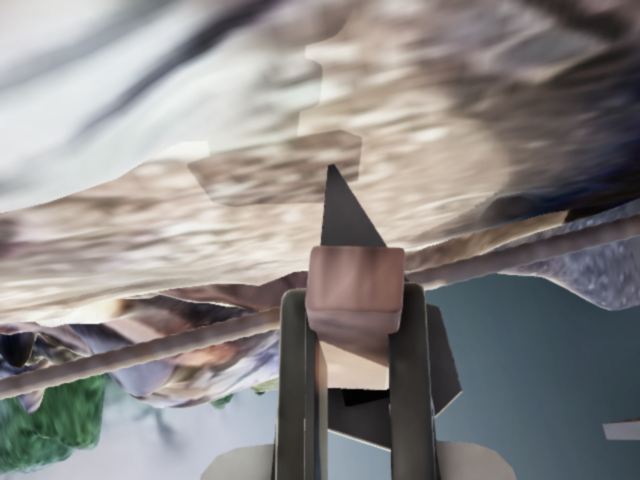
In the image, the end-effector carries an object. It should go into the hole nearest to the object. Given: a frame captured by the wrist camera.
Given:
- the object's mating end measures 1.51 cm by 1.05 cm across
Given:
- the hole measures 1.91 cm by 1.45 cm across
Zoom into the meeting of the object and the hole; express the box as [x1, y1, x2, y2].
[220, 210, 460, 450]
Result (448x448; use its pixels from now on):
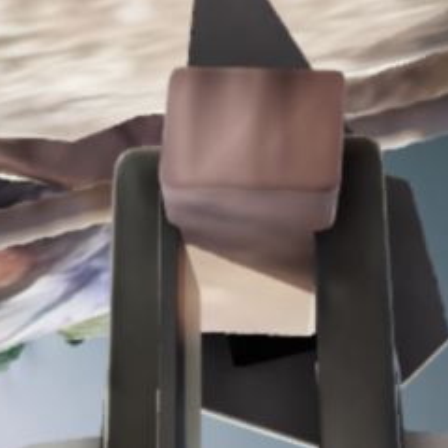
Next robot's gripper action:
Tilt the object's tail end 8° toward the bottom of the picture, pivoting on its leading end. Twist it 15° anticlockwise, as seen from its tail end. Shift the object 4.8 mm to the right. Then slide it straight in.
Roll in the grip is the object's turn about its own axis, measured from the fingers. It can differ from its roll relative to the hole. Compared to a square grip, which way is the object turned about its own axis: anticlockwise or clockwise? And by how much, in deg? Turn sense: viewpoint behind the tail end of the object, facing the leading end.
4° clockwise
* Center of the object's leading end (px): (253, 292)
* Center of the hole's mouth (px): (295, 289)
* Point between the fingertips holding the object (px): (251, 180)
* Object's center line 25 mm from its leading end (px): (250, 228)
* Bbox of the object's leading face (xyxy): [187, 246, 318, 339]
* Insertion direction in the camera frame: [0.06, 0.28, 0.96]
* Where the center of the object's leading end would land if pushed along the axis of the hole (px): (253, 294)
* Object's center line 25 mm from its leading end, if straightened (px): (249, 264)
